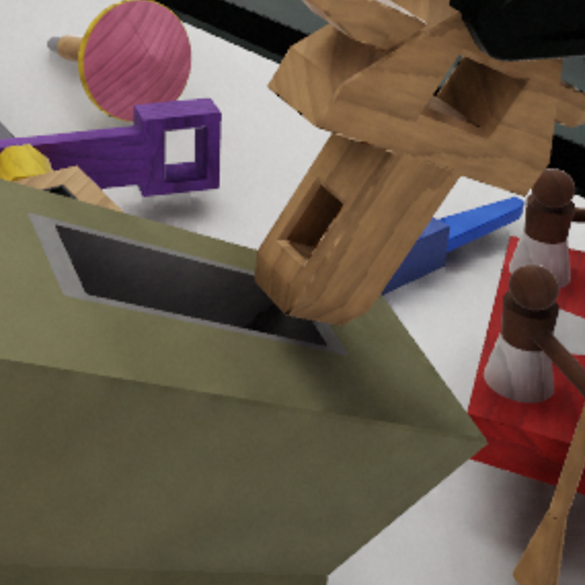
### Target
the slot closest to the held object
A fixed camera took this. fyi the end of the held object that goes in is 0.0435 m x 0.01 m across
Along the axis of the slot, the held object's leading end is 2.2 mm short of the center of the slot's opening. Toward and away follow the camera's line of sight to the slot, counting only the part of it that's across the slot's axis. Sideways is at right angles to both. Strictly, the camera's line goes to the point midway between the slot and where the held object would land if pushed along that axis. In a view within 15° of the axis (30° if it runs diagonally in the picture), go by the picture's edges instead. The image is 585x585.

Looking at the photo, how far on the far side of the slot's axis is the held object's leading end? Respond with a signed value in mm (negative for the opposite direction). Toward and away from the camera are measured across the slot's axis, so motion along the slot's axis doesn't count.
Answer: 13.5
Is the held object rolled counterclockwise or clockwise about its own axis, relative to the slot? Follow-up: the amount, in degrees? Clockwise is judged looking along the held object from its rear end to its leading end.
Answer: Clockwise, 1°
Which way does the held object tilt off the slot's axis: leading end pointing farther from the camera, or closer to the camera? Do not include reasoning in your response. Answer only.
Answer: Closer
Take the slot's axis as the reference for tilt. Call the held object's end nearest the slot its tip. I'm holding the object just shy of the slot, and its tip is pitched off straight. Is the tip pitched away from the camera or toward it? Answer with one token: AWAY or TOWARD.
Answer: TOWARD
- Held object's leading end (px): [297, 303]
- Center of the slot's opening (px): [198, 288]
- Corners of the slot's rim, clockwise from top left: [53, 224], [288, 284], [328, 346], [86, 294]
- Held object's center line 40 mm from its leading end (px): [462, 53]
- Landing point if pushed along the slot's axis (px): [286, 314]
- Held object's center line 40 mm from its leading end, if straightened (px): [512, 90]
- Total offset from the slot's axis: 16.9 mm
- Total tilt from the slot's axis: 11°
